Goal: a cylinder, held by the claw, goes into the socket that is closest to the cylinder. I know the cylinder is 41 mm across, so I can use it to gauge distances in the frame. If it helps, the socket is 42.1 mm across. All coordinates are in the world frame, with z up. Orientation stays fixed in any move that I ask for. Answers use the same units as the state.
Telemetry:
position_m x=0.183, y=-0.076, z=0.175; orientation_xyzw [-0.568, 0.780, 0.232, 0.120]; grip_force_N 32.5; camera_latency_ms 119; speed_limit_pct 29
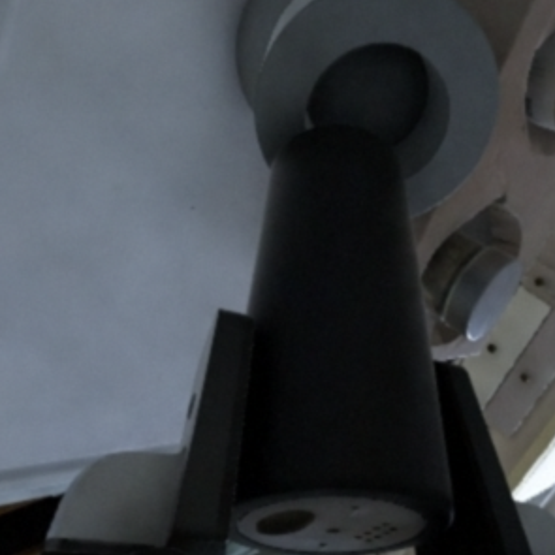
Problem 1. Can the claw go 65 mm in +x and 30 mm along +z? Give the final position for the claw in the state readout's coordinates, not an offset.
x=0.248, y=-0.076, z=0.205
